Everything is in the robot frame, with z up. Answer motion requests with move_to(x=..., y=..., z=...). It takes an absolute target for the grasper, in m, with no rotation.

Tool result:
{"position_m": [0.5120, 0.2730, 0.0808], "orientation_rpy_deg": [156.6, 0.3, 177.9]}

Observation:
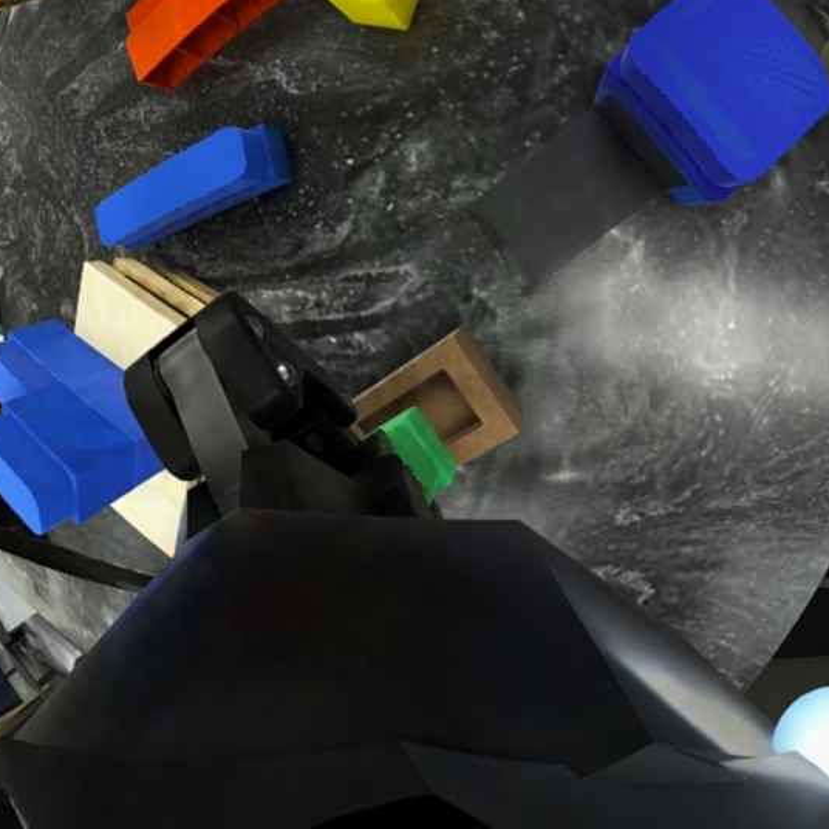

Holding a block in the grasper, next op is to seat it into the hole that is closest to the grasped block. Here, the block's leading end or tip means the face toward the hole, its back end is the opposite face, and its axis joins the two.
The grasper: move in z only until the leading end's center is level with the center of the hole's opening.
move_to(x=0.5120, y=0.2730, z=0.0520)
